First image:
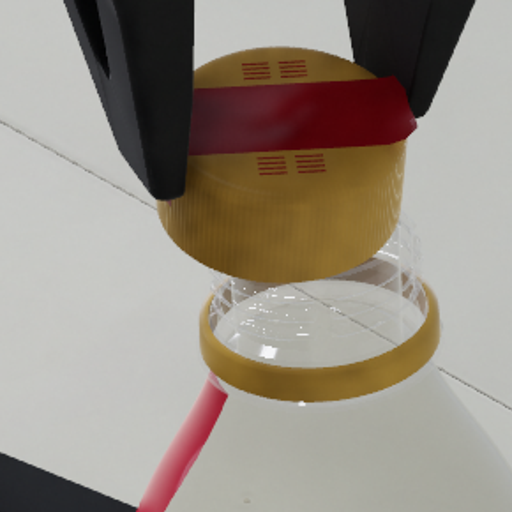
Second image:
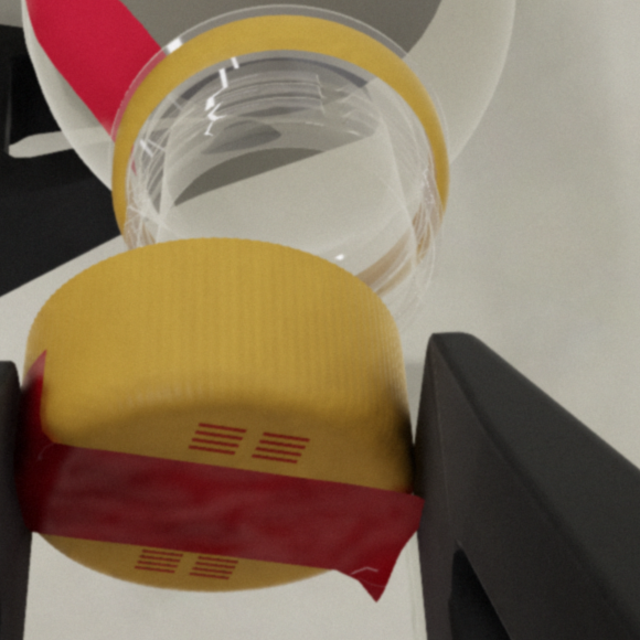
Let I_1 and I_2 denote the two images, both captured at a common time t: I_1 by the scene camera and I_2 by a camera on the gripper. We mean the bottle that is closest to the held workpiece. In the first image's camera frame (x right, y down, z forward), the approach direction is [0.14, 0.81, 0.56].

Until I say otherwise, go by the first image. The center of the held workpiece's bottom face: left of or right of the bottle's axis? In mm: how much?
left, 4.0 mm
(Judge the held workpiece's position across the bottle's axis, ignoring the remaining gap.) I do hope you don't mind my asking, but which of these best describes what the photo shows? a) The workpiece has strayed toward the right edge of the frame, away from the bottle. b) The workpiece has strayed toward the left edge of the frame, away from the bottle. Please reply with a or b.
b
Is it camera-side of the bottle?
Yes.
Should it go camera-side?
No.
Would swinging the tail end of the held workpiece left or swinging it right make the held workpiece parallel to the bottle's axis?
left
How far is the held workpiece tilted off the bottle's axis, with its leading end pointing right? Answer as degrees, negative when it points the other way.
-6
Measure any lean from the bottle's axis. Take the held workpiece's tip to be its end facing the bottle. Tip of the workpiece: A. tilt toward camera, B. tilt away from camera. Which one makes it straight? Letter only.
A
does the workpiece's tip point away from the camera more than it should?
yes
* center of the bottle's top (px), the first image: (312, 229)
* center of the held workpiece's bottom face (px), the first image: (277, 199)
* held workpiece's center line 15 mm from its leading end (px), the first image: (283, 102)
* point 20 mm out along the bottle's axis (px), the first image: (302, 86)
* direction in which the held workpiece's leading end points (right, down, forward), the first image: [0.05, 0.67, 0.74]
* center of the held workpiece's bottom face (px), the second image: (214, 366)
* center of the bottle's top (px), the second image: (285, 266)
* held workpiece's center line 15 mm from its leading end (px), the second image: (215, 534)
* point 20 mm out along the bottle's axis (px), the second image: (293, 428)
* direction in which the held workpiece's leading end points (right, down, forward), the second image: [-0.01, -0.76, 0.65]
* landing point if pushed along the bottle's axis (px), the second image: (216, 306)
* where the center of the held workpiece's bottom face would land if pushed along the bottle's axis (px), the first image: (282, 256)
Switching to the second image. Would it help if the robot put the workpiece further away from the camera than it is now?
No
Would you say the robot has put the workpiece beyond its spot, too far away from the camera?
Yes
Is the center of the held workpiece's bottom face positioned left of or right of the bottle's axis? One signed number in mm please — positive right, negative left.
-5.8
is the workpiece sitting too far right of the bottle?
no
